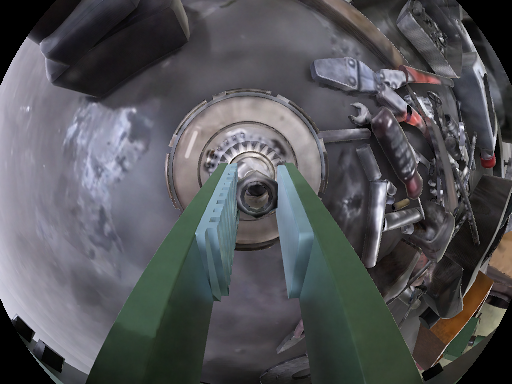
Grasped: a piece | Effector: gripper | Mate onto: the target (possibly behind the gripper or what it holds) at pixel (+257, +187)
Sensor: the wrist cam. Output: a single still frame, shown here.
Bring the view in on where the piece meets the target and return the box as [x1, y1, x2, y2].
[210, 150, 310, 250]
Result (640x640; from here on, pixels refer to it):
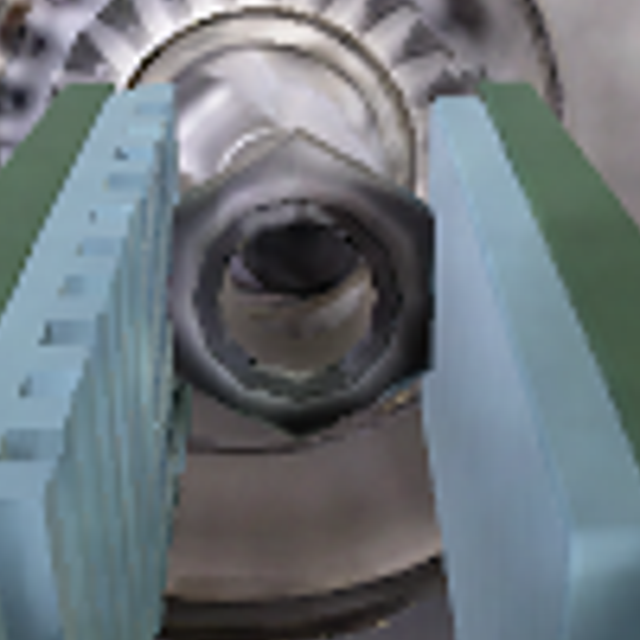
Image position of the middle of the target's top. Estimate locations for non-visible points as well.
[304, 237]
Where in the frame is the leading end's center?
[298, 271]
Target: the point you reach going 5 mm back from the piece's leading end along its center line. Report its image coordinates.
[298, 287]
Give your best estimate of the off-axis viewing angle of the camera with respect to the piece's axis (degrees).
12 deg
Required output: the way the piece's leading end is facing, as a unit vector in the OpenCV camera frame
[0.01, -0.21, 0.98]
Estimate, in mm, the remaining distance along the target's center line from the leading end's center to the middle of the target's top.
Unclear when looking along the axis: about 0 to 8 mm. A side view would settle it.
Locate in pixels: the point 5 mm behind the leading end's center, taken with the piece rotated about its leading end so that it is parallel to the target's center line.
[307, 287]
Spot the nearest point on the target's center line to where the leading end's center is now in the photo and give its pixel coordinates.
[306, 241]
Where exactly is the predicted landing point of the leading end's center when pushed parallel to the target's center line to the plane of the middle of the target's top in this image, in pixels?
[296, 267]
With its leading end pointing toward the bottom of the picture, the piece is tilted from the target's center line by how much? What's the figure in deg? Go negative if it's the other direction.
0
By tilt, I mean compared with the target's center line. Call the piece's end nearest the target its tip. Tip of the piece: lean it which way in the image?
Left
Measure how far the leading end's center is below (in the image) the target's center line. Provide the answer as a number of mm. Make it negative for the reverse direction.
2.0
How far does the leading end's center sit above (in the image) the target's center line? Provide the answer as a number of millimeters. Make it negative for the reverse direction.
-2.0
